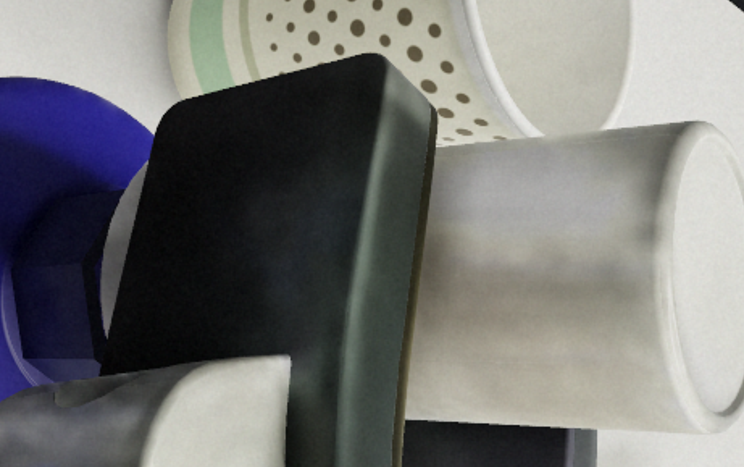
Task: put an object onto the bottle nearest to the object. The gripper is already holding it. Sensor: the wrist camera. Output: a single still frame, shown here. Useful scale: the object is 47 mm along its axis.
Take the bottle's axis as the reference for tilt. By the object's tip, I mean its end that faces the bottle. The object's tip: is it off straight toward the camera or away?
Toward, by 4°.
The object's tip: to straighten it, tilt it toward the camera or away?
Away, by 4°.
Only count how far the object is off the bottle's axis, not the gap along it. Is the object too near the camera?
Yes
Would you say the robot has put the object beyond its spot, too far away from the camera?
No
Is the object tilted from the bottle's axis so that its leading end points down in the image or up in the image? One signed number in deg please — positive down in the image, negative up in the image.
-1
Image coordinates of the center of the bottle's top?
(176, 292)
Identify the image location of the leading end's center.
(217, 288)
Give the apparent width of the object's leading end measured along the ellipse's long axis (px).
309
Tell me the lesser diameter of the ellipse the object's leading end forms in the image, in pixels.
215
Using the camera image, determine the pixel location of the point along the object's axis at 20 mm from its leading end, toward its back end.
(393, 283)
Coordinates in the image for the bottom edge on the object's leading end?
(222, 444)
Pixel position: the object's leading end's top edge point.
(213, 134)
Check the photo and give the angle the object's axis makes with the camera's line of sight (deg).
46
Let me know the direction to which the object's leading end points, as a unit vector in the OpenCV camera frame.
[-0.81, 0.06, 0.59]
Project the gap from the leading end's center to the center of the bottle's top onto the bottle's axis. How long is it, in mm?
8.3 mm
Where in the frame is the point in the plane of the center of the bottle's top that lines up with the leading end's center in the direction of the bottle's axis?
(160, 291)
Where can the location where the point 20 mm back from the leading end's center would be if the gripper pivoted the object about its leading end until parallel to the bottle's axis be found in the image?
(384, 279)
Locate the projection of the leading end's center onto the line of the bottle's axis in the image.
(233, 289)
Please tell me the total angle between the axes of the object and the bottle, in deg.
4
